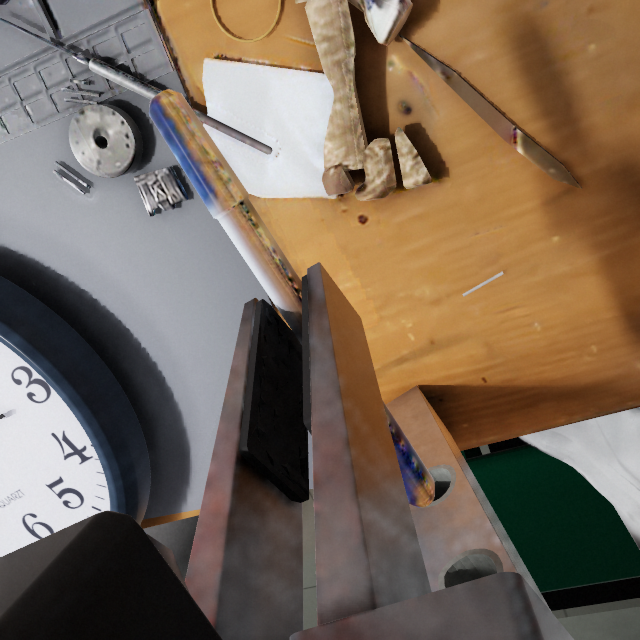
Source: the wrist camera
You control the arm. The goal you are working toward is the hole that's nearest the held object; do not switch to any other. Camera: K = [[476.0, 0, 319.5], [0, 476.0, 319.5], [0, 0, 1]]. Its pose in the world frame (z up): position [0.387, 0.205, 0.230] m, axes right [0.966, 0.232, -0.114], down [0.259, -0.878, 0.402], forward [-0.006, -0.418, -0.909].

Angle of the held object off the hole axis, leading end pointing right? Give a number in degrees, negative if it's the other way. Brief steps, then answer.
Leading end at (423, 498)
50 mm back along its center line: (344, 378)
If it were straight, that would be at (337, 383)
The difference has a component of 8.8 px right
At about 3.41 px/mm, that's 8.8 / 3.41 = 2.6 mm
Its tail end leans asin(2.6 / 50) = 3° that way, so its leading end points left
=> -3

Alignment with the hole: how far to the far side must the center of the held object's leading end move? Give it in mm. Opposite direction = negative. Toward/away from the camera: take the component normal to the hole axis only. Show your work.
Leading end at (423, 498), hole at (469, 577)
Gap along the axis ≈ 24.3 mm
Pushed straight in, it lands at (460, 547)
Its miss has a component of 29.9 px to the far side
Scale that way ≈ 2.59 px/mm
Offset = 29.9 / 2.59 = 11.5 mm
=> -11.5

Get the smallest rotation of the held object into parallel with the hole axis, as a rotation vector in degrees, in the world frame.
[0, 0, 3]

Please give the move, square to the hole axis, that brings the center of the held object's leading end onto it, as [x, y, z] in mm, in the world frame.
[0.9, 1.0, 12.0]
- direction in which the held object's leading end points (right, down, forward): [0.52, 0.81, 0.28]
